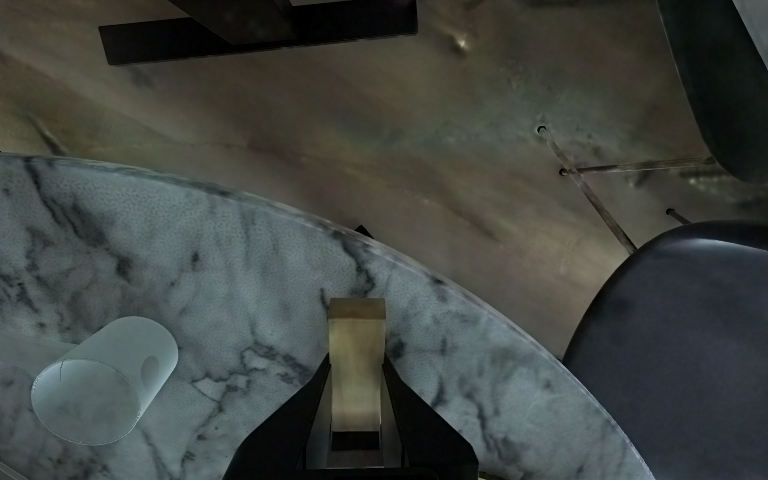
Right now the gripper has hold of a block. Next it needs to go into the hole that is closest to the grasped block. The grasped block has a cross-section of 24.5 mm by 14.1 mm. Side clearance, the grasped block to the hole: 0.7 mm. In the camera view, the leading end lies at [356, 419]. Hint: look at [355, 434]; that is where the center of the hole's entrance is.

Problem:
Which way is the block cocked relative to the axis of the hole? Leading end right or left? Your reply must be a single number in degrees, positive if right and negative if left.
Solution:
-1
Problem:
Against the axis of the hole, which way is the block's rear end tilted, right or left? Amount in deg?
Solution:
right, 1 deg
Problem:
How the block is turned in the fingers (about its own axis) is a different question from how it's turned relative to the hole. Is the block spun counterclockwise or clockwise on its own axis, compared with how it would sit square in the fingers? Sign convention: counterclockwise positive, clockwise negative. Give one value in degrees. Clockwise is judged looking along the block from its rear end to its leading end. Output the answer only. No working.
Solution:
-1
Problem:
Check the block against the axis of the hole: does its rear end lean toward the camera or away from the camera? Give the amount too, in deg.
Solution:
away, 10 deg
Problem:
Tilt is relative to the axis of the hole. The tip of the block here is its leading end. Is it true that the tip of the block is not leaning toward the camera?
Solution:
No
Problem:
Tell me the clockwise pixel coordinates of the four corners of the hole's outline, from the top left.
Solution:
[331, 420], [379, 419], [380, 449], [329, 451]
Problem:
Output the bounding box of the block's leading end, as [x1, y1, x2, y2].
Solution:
[332, 408, 380, 432]
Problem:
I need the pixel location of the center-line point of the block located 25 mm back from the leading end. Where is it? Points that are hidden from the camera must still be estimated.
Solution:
[356, 387]
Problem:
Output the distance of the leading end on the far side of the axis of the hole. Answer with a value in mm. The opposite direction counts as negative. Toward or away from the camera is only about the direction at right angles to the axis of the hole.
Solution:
6
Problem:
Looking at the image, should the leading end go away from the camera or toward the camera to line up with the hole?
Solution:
toward
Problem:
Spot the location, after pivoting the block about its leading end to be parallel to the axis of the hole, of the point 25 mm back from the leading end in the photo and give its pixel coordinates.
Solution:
[356, 394]
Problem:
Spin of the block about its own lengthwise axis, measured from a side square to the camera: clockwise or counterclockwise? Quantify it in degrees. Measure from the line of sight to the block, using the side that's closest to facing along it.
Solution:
clockwise, 1 deg
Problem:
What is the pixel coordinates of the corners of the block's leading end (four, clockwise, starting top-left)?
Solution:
[334, 408], [379, 408], [380, 432], [332, 432]
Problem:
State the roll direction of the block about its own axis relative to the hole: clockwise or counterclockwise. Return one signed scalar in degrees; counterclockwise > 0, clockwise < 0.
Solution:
-1
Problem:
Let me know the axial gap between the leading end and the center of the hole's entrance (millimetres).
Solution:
4 mm
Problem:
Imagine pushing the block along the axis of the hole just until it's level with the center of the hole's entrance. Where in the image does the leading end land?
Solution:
[356, 423]
